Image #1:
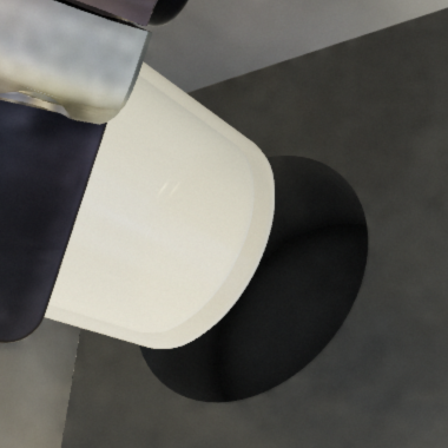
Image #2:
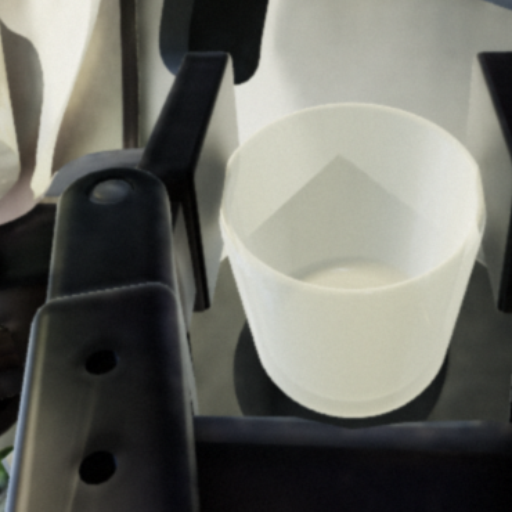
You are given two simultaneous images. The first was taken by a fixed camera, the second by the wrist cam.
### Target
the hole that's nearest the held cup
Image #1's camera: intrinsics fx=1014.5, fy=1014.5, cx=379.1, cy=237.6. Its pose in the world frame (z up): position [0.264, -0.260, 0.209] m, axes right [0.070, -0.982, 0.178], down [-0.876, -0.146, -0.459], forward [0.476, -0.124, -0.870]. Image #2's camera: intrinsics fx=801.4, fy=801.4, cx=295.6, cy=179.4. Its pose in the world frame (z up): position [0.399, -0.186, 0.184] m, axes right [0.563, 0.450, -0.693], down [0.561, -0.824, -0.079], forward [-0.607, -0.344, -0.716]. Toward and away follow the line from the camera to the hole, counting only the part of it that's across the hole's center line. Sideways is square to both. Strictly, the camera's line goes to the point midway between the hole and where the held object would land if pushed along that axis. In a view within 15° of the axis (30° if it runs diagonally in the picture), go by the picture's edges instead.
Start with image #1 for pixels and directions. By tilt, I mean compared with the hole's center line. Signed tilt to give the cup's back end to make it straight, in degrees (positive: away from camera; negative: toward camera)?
-14°
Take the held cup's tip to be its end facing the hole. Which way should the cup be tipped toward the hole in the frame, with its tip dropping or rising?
dropping
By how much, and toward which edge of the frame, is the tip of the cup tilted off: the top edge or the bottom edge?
11° toward the top edge
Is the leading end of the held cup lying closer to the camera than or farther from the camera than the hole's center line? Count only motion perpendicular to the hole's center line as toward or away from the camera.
farther
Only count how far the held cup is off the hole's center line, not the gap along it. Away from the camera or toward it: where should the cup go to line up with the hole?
Toward it
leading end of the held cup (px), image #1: (207, 246)
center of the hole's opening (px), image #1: (246, 272)
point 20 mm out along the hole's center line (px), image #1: (167, 208)
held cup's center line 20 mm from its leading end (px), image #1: (92, 189)
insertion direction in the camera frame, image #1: [0.43, 0.46, 0.78]
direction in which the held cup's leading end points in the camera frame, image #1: [0.68, 0.40, 0.61]
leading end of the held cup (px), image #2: (350, 337)
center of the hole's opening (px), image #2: (336, 354)
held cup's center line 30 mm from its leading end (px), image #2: (350, 226)
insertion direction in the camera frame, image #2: [0.30, 0.55, 0.78]
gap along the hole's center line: 5.8 mm
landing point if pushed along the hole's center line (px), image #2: (358, 349)
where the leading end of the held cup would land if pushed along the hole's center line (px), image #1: (228, 263)
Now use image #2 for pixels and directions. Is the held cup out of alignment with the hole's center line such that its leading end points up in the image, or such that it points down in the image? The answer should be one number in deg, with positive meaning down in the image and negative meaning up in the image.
10
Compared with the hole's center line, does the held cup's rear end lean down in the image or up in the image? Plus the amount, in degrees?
up, 10°
